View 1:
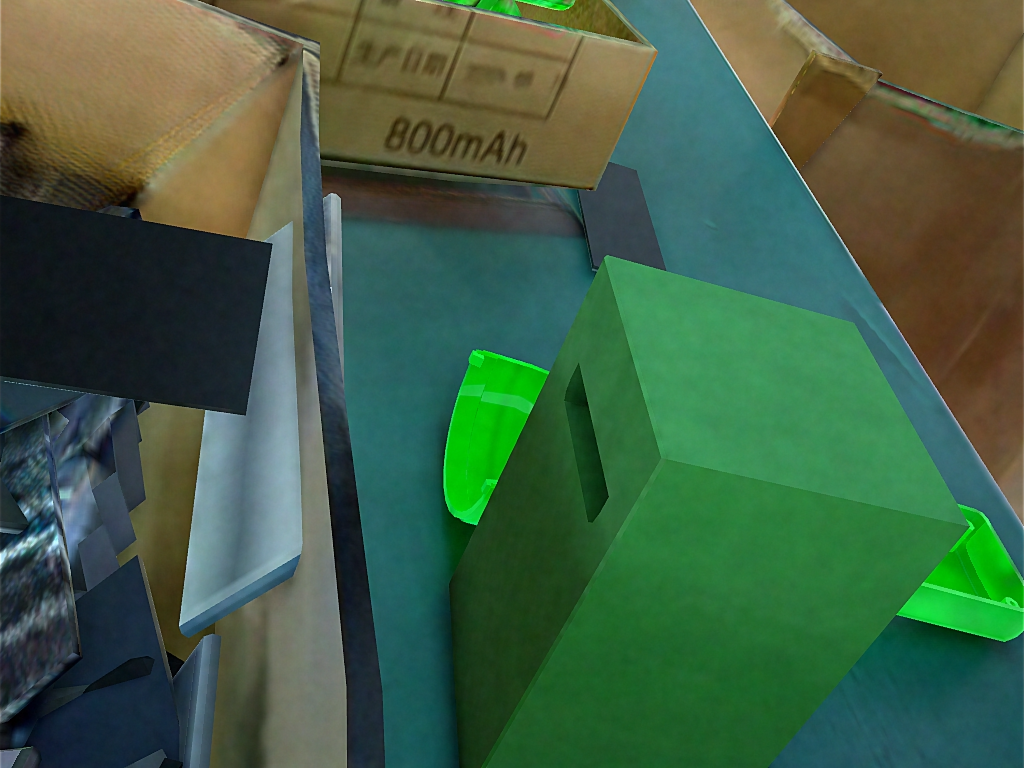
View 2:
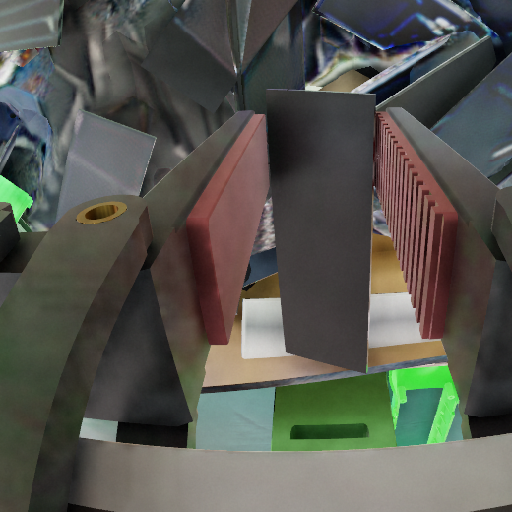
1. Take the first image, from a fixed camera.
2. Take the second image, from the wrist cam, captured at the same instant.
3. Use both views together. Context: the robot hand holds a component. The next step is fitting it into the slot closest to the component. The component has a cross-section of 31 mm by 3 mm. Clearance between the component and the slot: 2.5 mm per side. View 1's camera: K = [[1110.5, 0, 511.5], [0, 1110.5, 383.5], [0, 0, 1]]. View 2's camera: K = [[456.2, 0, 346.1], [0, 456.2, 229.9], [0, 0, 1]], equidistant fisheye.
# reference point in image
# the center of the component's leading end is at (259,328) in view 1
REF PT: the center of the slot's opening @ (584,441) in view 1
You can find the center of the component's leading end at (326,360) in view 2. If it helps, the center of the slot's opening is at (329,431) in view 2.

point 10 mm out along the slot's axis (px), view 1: (531,429)
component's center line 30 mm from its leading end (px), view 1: (58,296)
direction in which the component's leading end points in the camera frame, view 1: [0.96, 0.15, 0.23]
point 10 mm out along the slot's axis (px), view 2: (329,419)
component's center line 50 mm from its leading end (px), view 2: (322,236)
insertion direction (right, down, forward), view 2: [0.00, 0.85, 0.52]
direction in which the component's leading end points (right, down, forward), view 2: [0.00, 0.89, 0.45]
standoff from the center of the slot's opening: 59.0 mm
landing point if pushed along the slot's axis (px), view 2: (329,446)
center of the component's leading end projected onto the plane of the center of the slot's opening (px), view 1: (601,408)
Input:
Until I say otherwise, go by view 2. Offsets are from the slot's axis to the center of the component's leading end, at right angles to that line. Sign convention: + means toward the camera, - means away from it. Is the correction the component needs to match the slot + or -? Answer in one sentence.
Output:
The correction is -.
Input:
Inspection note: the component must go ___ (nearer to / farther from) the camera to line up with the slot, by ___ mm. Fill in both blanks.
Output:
Farther from, 8.0 mm
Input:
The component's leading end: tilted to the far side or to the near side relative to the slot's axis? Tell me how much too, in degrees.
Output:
near side, 5°
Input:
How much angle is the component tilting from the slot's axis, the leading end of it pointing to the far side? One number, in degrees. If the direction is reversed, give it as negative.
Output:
-5
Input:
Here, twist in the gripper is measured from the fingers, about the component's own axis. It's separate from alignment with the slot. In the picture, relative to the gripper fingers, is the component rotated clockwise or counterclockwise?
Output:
It's rotated clockwise.
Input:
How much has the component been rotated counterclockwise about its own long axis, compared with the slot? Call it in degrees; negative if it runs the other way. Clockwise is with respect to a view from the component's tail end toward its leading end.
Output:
-23
